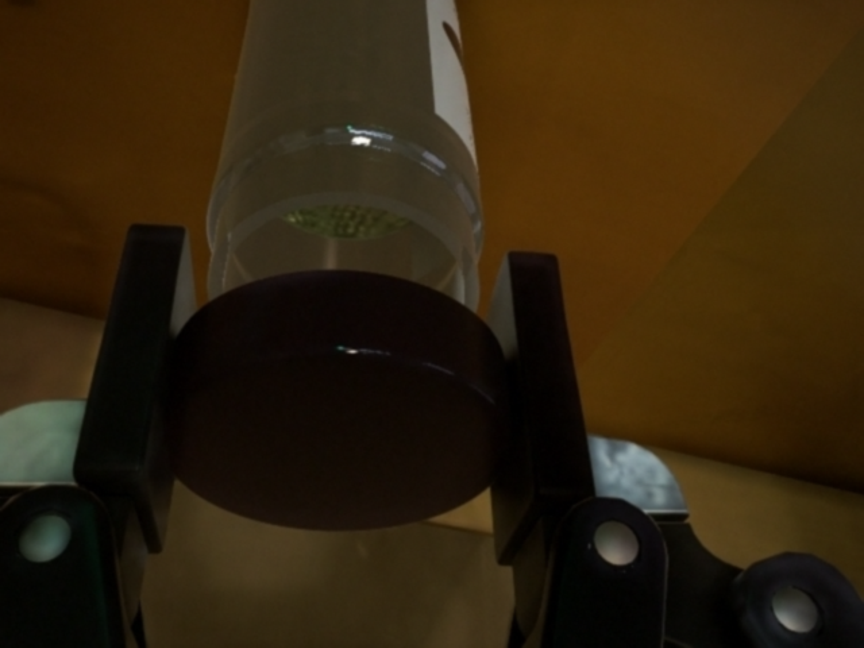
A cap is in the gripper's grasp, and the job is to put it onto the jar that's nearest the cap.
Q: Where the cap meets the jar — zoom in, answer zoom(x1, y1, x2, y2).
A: zoom(60, 60, 510, 510)
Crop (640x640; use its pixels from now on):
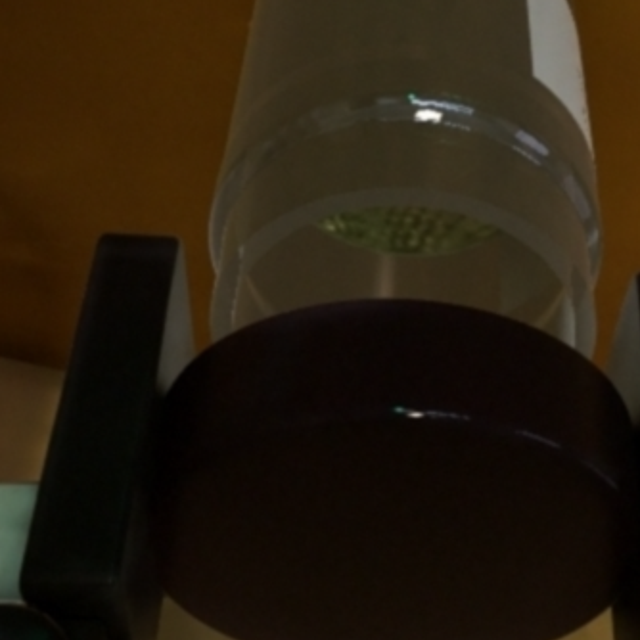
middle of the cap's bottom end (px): (399, 452)
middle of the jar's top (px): (405, 339)
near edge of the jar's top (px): (410, 186)
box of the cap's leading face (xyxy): [158, 296, 633, 569]
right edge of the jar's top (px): (596, 346)
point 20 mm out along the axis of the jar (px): (400, 498)
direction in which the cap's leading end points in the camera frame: [-0.03, -0.78, 0.62]
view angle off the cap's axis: 55°
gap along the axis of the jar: 13.3 mm
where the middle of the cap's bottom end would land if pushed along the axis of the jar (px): (403, 351)

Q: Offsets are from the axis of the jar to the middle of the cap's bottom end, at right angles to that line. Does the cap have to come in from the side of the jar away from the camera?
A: Yes

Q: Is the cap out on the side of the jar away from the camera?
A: Yes

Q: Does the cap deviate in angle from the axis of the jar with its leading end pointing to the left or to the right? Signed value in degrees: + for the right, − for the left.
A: 0

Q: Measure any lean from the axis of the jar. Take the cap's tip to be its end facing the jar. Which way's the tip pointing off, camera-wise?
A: Toward the camera.

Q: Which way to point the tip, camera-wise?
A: Away from the camera.
